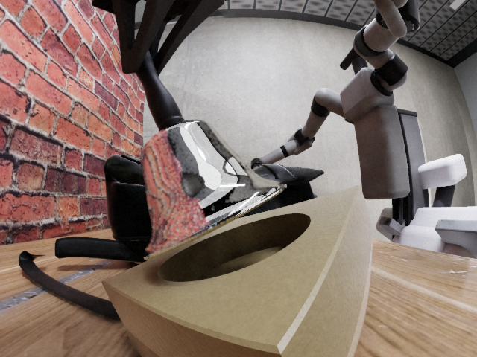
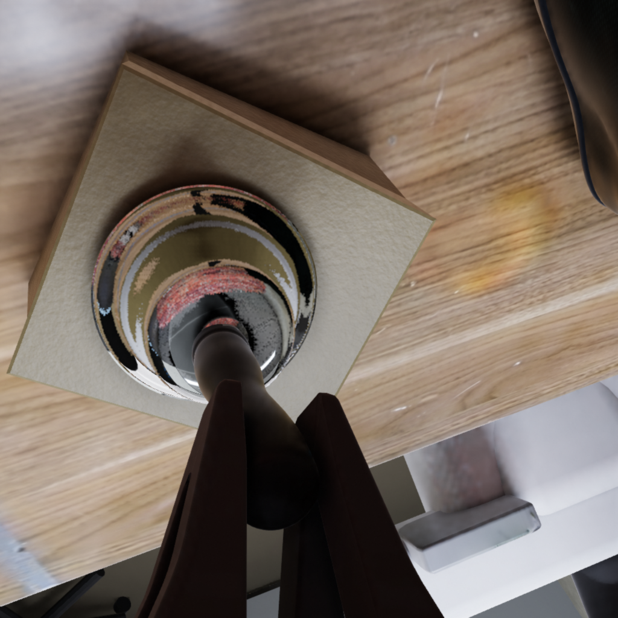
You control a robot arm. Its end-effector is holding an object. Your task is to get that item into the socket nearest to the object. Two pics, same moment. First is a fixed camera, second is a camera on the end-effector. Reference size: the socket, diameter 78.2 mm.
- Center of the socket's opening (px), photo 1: [232, 242]
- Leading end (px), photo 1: [217, 225]
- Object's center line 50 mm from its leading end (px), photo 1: [174, 137]
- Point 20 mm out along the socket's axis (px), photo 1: [218, 204]
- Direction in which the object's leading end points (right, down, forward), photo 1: [0.47, 0.88, -0.11]
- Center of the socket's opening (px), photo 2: [212, 294]
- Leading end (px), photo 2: [208, 296]
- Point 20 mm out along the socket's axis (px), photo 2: [215, 317]
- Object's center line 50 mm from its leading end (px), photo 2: [223, 340]
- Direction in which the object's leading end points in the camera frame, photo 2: [-0.23, -0.26, 0.94]
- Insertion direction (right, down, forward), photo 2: [-0.20, -0.40, 0.90]
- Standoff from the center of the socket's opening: 10.8 mm
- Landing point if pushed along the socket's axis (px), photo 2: [206, 285]
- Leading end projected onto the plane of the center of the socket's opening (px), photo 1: [224, 245]
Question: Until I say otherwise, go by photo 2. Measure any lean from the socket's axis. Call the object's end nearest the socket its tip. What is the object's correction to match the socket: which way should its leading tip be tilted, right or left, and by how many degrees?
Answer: Right, 3 degrees
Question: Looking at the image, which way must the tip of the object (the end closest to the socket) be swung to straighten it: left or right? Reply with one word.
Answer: right
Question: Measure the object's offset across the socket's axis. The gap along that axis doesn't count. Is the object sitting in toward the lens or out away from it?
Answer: in
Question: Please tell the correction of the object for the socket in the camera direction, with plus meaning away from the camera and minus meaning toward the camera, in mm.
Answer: +3.9 mm
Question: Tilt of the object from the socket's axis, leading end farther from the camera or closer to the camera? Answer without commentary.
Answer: Farther
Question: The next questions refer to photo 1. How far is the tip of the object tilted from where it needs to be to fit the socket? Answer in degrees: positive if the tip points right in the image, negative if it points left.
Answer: +7°
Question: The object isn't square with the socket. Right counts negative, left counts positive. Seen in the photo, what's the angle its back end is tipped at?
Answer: 7°
